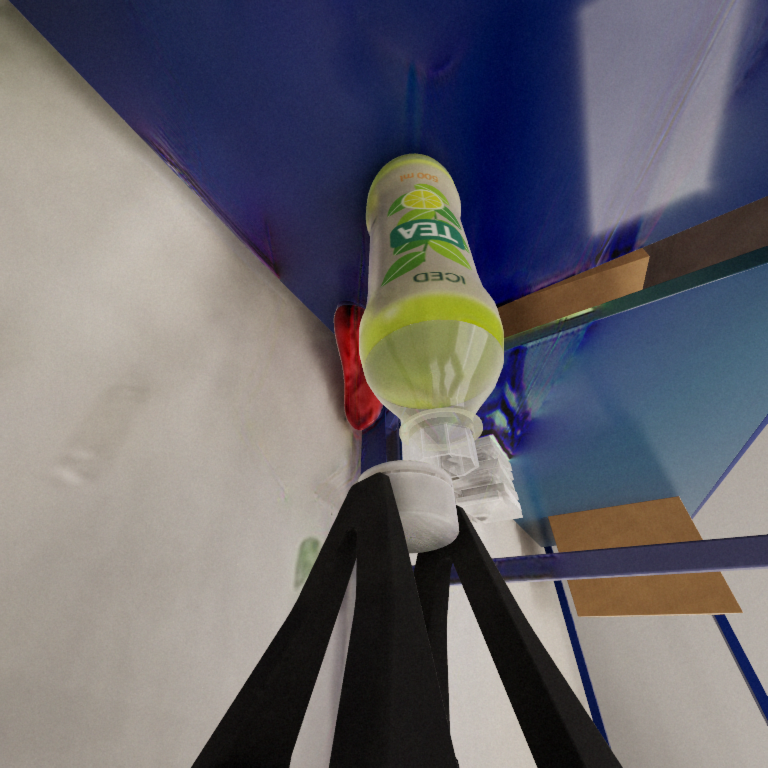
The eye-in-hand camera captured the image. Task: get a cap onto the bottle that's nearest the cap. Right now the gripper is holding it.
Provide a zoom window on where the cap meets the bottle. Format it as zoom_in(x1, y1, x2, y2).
zoom_in(290, 330, 570, 610)
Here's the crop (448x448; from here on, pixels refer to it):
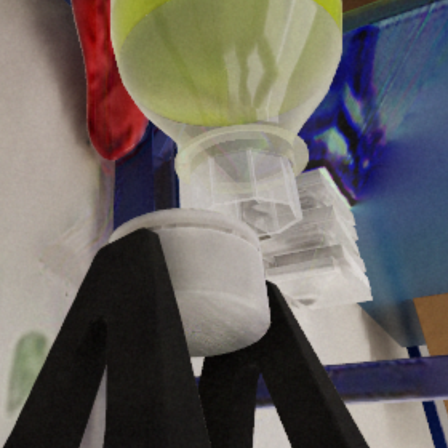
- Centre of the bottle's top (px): [248, 219]
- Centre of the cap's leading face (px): [183, 250]
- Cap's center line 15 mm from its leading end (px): [186, 325]
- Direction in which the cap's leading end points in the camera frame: [0.01, -0.70, 0.72]
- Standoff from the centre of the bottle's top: 9 mm
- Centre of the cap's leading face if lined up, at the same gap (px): [253, 260]
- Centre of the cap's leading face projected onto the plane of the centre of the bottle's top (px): [180, 207]
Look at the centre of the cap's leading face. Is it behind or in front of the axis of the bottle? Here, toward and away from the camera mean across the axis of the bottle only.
In front
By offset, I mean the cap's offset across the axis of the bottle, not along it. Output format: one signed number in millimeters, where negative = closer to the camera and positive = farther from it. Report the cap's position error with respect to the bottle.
-10
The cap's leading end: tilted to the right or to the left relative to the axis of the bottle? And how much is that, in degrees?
0°
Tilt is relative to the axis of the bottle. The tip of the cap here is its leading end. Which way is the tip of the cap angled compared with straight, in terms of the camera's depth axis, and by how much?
Away from the camera, 9°
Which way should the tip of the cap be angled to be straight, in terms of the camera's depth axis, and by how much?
Toward the camera, 9°
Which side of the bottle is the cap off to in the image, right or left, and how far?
Left, 14 mm
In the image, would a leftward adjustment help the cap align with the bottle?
No
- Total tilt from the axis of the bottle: 9°
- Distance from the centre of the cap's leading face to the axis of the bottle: 17 mm
